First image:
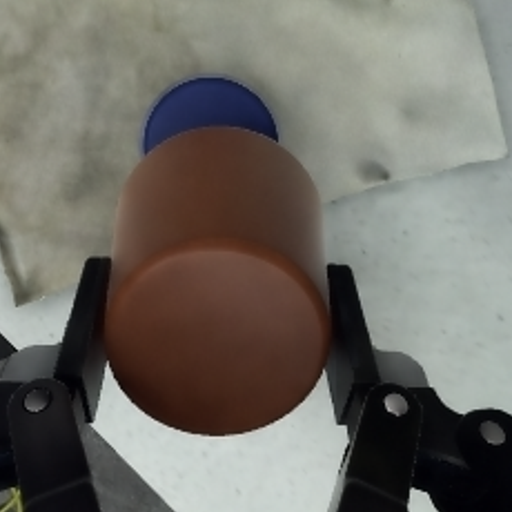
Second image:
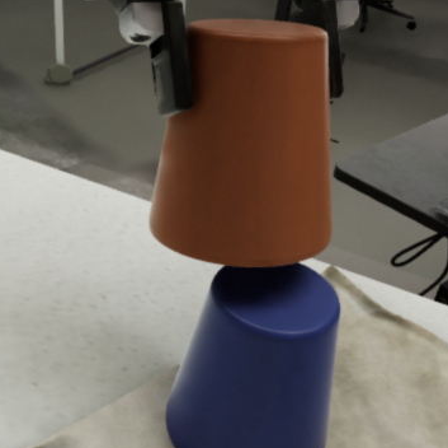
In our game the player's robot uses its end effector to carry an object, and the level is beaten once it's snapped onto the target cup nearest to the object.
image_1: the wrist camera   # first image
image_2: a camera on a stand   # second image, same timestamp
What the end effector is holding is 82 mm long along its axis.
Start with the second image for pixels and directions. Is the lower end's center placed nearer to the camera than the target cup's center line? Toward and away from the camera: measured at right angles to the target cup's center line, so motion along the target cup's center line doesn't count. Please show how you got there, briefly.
Lower end at (238, 228), target cup at (276, 291)
Gap along the axis ≈ 11.7 mm
Pushed straight on, it lands at (234, 250)
Its miss has a component of 31.9 px further from the camera
Scale that way ≈ 1.38 px/mm
Offset = 31.9 / 1.38 = 23.1 mm
So: no
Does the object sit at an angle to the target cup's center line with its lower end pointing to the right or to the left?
right
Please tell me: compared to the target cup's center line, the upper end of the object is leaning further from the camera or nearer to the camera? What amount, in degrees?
10 deg further
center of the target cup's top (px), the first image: (211, 146)
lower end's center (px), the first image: (220, 228)
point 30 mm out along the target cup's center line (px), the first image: (211, 146)
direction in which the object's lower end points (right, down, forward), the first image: [-0.04, -0.33, 0.94]
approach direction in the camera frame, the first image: [-0.06, -0.14, 0.99]
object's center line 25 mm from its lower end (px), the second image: (243, 172)
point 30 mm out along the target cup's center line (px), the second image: (291, 230)
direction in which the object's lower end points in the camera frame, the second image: [-0.03, 0.89, 0.45]
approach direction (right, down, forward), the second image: [-0.09, 0.79, 0.60]
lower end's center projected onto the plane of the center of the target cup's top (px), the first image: (220, 224)
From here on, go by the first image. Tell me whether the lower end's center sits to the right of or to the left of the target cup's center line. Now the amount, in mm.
3.2 mm right
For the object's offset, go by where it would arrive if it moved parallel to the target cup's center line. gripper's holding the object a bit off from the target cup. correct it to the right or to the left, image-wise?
to the left
